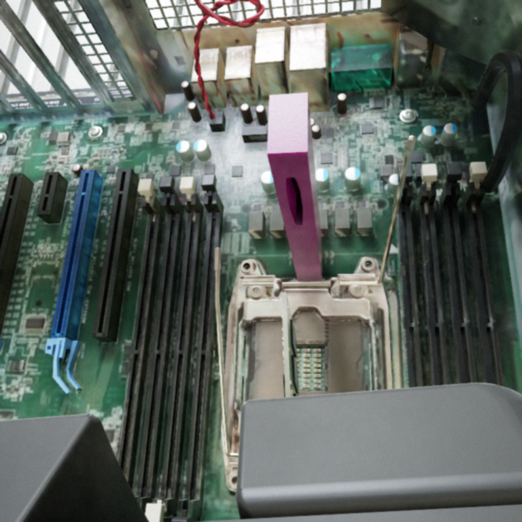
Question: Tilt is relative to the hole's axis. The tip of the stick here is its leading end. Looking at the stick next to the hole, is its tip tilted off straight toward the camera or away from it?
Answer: Its tip is tilted off away from the camera.

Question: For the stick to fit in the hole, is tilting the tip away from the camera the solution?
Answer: No

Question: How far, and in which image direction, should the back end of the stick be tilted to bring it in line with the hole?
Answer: 3° to the left

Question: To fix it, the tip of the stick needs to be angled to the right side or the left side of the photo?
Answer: It needs to be angled to the right side.

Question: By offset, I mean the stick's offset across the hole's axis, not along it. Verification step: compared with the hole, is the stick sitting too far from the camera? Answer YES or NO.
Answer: YES

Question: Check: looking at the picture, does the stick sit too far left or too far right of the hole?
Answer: Too far left
